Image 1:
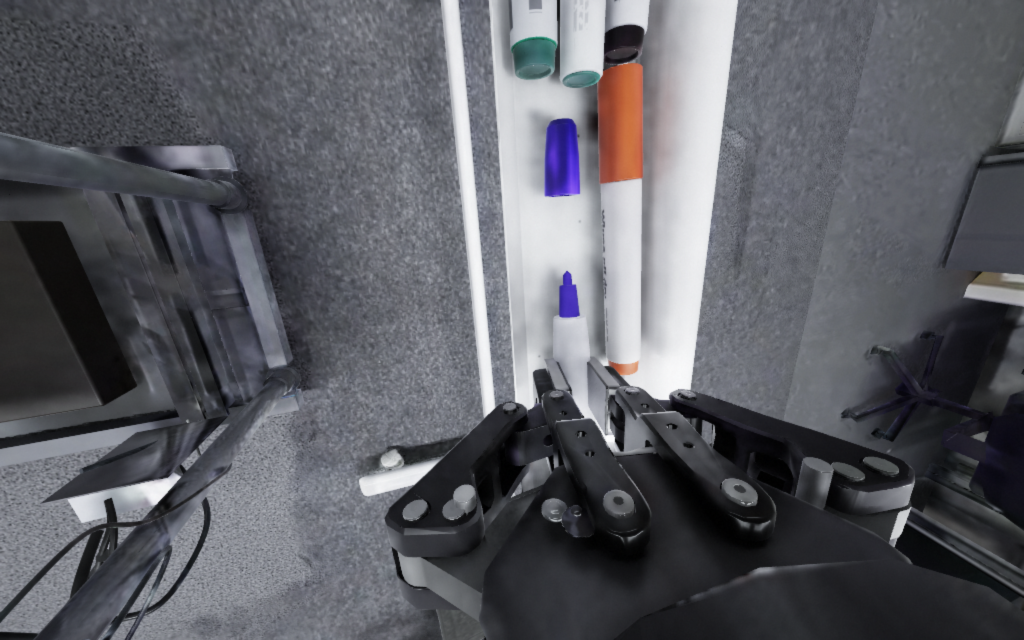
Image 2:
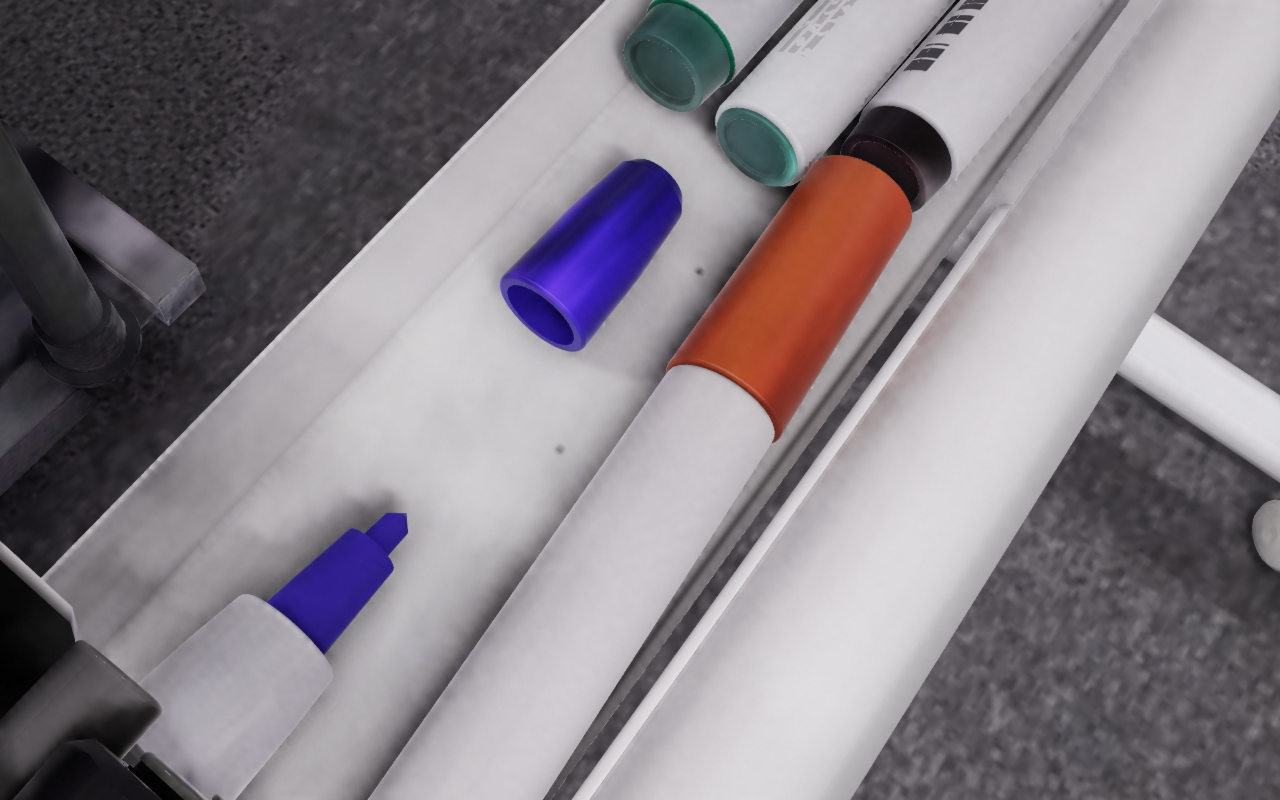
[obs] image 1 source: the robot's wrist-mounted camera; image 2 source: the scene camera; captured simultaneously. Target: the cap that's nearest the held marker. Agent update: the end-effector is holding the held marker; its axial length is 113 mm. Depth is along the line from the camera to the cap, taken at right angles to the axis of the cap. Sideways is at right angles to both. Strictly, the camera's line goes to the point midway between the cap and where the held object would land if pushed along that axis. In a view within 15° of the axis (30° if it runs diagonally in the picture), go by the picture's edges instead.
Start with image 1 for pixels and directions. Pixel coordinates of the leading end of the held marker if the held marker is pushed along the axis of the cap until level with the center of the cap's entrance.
(566, 195)
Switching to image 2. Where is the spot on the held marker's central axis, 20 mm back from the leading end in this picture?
(300, 623)
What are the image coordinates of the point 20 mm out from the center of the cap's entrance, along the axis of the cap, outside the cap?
(449, 418)
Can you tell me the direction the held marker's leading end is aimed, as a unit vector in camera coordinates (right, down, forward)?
[0.58, -0.65, 0.50]
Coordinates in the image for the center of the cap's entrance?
(540, 315)
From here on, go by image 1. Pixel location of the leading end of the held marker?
(566, 270)
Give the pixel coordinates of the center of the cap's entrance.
(562, 195)
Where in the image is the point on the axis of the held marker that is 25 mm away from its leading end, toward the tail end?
(569, 322)
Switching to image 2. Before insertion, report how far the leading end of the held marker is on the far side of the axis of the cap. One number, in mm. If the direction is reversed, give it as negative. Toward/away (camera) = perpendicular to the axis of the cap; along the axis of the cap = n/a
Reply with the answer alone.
2.0
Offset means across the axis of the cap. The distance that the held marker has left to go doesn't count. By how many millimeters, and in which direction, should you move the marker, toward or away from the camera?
2.0 mm toward the camera
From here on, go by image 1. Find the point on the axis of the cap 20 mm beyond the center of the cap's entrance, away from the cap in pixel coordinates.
(562, 243)
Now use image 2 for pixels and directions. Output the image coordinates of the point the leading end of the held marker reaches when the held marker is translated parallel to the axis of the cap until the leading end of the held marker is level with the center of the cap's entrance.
(557, 337)
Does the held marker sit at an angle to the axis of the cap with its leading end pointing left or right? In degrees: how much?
3° right
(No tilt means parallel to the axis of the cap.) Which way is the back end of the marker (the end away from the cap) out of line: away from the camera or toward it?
Toward it
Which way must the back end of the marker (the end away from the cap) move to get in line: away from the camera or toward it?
Away from the camera
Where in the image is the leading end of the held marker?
(406, 513)
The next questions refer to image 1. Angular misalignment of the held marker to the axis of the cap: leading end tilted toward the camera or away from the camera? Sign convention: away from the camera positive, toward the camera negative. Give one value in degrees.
8
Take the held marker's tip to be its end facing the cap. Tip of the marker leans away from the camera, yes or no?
Yes
